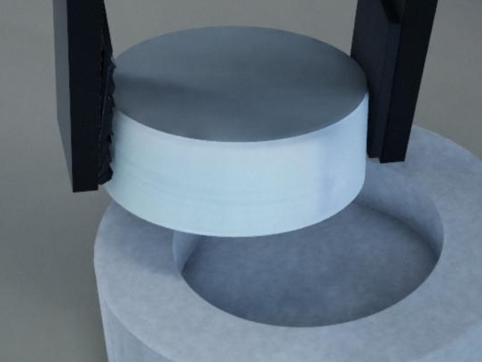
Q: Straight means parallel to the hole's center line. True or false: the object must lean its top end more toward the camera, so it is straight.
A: True
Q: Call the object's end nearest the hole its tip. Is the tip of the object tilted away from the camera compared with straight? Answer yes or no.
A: no
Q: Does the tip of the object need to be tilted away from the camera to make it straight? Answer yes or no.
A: yes
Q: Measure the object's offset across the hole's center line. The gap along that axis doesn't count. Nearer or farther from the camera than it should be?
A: farther
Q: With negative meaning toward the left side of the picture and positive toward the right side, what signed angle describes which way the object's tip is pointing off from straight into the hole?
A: -5°
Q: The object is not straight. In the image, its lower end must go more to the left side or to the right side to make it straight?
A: right
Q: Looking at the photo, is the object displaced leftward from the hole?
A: Yes
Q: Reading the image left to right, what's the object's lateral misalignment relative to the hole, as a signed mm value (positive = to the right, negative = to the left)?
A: -18.3 mm
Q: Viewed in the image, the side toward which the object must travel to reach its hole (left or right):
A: Right
